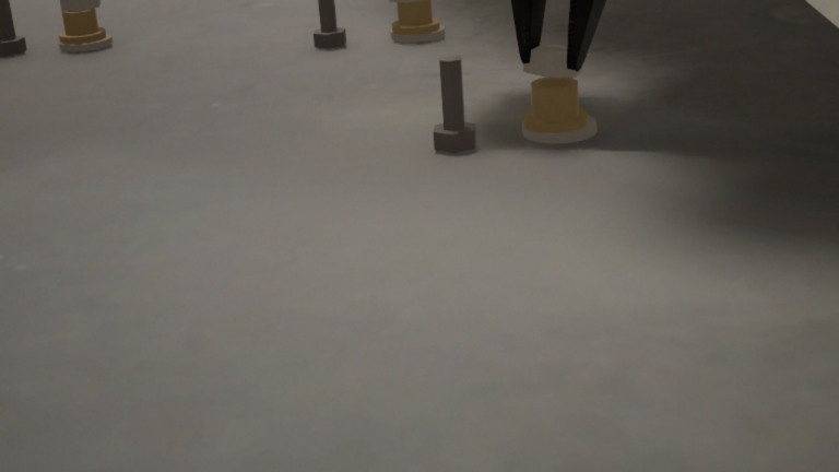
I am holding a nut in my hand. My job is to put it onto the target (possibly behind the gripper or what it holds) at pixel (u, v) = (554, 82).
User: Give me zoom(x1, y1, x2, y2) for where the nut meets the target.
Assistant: zoom(490, 40, 600, 150)
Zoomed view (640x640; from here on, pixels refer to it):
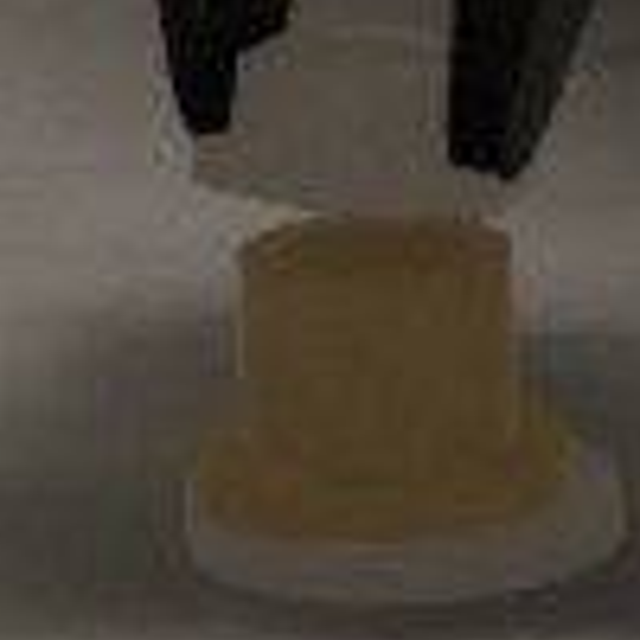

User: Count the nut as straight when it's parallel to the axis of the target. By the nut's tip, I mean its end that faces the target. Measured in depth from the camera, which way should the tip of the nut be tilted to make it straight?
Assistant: Away from the camera

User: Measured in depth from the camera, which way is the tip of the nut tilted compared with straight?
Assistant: Toward the camera

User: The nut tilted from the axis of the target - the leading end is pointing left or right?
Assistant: Left
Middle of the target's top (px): (374, 247)
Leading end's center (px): (364, 188)
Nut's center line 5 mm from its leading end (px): (375, 50)
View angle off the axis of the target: 75 deg
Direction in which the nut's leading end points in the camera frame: [-0.05, 0.96, 0.29]
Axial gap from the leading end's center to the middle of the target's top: 2.1 mm
